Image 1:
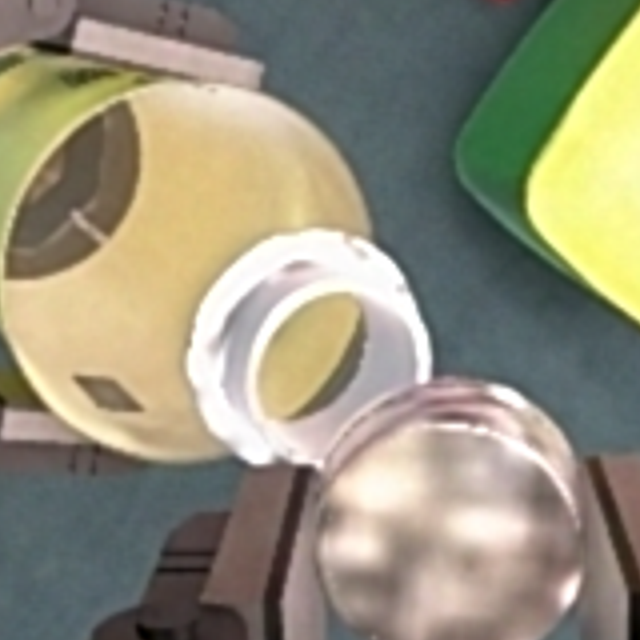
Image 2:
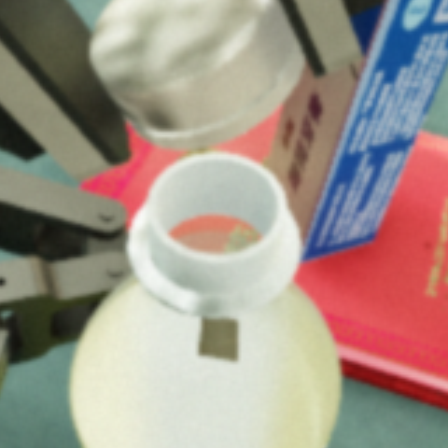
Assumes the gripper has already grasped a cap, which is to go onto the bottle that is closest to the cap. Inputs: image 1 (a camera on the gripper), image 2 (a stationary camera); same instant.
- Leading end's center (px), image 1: (449, 506)
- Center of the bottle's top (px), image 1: (340, 375)
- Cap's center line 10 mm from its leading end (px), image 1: (450, 541)
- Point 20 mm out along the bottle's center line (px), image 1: (410, 422)
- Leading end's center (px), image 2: (215, 72)
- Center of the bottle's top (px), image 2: (217, 202)
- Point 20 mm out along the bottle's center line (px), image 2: (223, 124)
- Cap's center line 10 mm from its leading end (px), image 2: (184, 23)
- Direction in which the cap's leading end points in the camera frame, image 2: [0.34, 0.61, 0.71]
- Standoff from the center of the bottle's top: 35.1 mm
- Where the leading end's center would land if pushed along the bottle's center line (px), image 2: (206, 223)
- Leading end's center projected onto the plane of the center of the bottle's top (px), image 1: (321, 411)

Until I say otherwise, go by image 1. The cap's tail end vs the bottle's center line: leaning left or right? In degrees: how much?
26.4° left

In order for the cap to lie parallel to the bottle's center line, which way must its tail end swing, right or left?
Right

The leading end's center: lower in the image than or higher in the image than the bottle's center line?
Lower

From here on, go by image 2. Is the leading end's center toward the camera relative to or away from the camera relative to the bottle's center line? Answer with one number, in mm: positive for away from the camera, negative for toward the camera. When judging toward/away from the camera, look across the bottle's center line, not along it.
-4.7

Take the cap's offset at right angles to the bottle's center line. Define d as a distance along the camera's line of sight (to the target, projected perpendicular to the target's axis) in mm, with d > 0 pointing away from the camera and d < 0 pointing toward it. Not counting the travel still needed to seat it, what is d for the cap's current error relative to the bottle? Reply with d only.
-4.7
